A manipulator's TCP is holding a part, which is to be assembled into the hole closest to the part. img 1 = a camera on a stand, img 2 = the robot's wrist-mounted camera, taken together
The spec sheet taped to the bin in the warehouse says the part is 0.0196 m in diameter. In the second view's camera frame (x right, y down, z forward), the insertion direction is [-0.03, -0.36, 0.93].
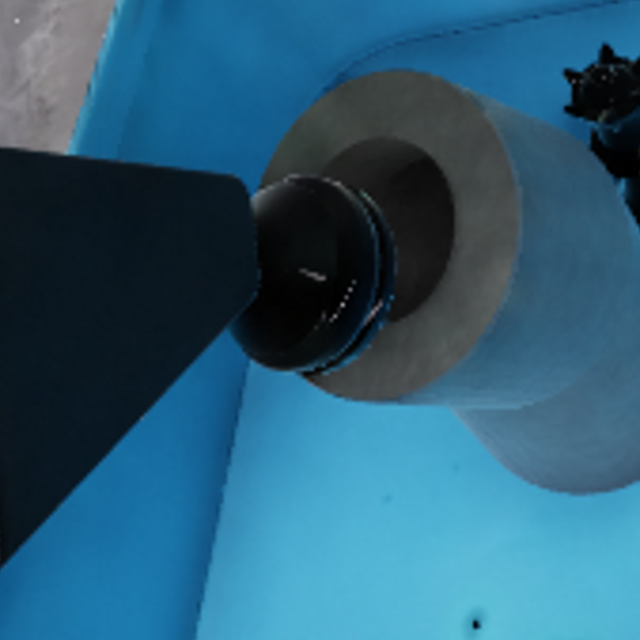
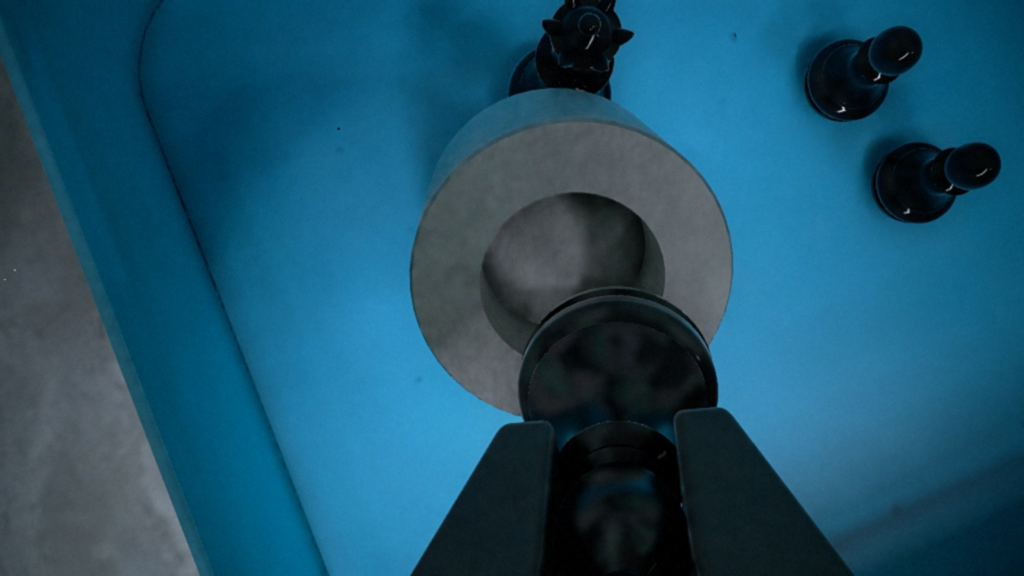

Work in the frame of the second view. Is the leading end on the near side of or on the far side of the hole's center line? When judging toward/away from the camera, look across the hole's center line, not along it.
far side
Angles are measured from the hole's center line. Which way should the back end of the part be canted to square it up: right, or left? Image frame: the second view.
It should be canted right.
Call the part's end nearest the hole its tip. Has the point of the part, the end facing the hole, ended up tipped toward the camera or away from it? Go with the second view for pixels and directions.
Away from it
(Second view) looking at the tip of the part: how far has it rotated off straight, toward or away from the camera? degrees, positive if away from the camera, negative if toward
+3°
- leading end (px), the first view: (328, 278)
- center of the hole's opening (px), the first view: (373, 230)
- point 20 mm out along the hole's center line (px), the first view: (257, 203)
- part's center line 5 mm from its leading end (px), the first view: (293, 271)
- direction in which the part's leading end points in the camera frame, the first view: [0.65, 0.25, 0.72]
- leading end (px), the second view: (615, 370)
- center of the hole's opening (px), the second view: (572, 283)
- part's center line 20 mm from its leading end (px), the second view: (619, 480)
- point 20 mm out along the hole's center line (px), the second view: (595, 360)
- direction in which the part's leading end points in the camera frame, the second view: [0.11, -0.34, 0.93]
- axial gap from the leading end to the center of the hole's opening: 10.6 mm
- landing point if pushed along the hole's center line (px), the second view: (601, 329)
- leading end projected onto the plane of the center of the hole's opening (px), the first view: (387, 289)
